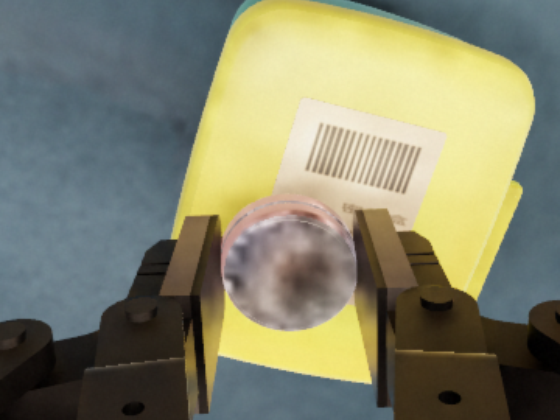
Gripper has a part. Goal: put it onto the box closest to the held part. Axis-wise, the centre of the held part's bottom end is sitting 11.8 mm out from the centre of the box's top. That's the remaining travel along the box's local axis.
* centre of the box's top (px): [344, 224]
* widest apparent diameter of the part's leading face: 134 px
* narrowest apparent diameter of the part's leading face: 118 px
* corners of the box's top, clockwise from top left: [261, 37], [524, 107], [412, 378], [178, 331]
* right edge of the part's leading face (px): [353, 241]
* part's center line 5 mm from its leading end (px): [287, 266]
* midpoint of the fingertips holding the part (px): [288, 269]
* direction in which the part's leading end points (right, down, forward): [0.00, -0.34, 0.94]
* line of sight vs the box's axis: 28 degrees
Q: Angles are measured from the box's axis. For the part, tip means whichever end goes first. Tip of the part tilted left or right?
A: Right
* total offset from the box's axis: 0.014 m
